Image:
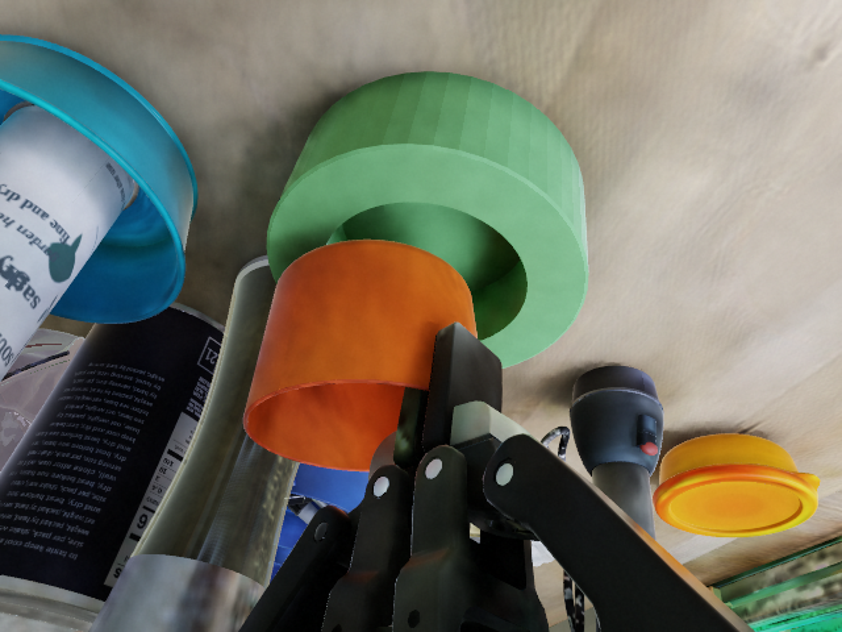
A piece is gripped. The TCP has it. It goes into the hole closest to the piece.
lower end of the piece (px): [374, 293]
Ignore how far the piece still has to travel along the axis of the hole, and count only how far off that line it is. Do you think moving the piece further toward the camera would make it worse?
No
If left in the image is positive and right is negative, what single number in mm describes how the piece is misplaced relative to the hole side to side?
+15.4 mm
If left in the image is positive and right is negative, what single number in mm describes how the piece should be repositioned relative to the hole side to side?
-15.4 mm
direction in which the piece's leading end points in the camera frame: [0.01, -0.85, 0.53]
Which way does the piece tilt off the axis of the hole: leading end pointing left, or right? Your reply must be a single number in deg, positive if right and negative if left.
-9
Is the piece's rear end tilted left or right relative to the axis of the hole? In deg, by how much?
9° right
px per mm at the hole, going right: 2.9
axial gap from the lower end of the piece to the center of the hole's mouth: 5.6 mm
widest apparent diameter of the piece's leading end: 182 px
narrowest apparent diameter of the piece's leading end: 102 px
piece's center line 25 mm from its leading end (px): [371, 358]
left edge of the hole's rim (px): [322, 260]
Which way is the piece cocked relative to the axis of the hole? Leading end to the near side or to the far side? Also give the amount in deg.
7° to the near side
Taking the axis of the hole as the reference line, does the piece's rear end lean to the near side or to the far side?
far side
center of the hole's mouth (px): [423, 284]
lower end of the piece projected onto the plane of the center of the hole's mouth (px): [377, 282]
